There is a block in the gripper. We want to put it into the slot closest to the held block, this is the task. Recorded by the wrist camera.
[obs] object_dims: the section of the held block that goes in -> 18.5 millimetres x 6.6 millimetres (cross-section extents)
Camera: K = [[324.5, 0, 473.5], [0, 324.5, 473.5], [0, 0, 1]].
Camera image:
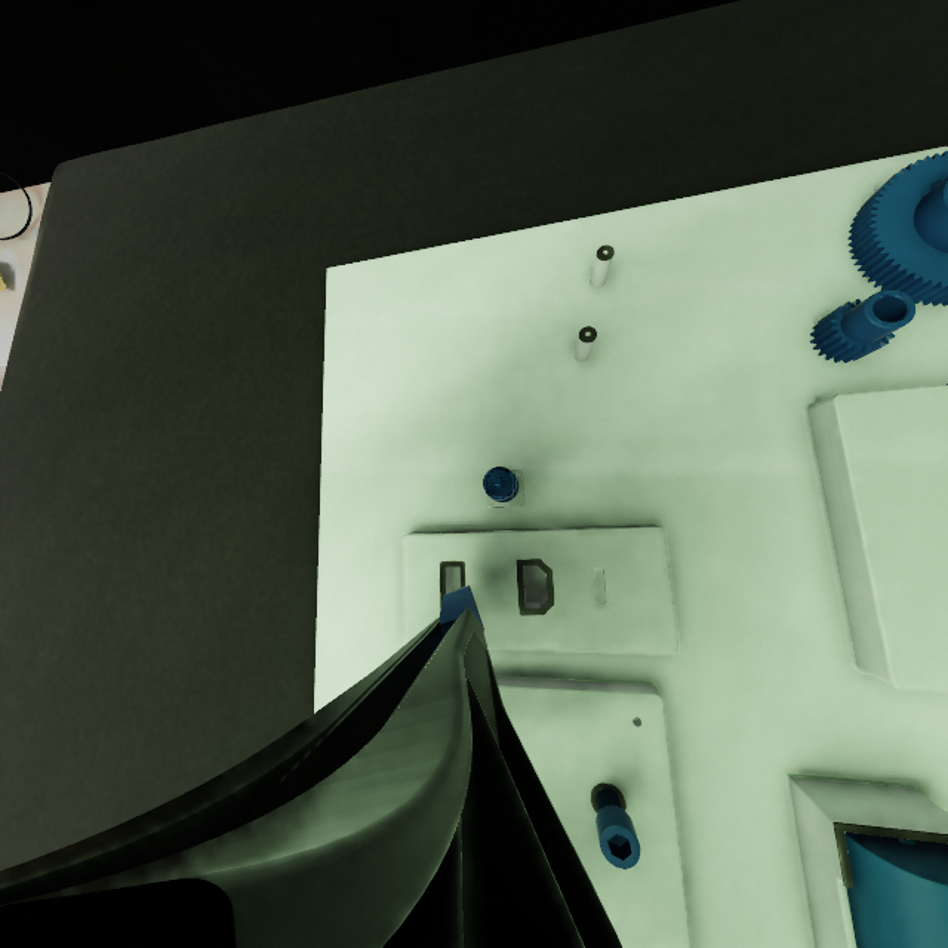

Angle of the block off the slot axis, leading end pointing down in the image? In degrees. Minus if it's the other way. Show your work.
Leading end at (469,609)
10 mm back along its center line: (464,618)
If it were straight, that would be at (464,616)
The difference has a component of 1.8 px down in the image
At about 2.74 px/mm, that's 1.8 / 2.74 = 0.7 mm
Its back end leans asin(0.7 / 10) = 4° that way, so its leading end points up in the image
Answer: -4
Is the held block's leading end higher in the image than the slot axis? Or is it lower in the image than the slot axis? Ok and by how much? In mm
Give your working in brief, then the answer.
Leading end at (469,609), slot at (452,588)
Gap along the axis ≈ 11.8 mm
Pushed straight in, it lands at (474,602)
Its miss has a component of 12.7 px down in the image
Scale that way ≈ 2.3 px/mm
Offset = 12.7 / 2.3 = 5.5 mm
Answer: lower, 5.5 mm
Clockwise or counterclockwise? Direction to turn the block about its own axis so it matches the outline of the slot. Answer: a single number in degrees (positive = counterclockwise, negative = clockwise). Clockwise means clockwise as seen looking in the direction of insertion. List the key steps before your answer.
Across its leading end, its midline runs from (462,587) to (477,631)
Matched to the slot, that would run from (468,586) to (470,632)
So it's rolled about 17° counterclockwise
Answer: -17
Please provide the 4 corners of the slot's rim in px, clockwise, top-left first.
(444,566), (460,566), (461,610), (445,610)
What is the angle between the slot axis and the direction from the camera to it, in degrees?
18 degrees
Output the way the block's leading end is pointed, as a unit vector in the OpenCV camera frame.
[0.19, 0.07, 0.98]
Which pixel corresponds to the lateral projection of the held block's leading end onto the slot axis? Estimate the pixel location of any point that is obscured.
(445,594)
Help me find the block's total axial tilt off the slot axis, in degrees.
4 degrees
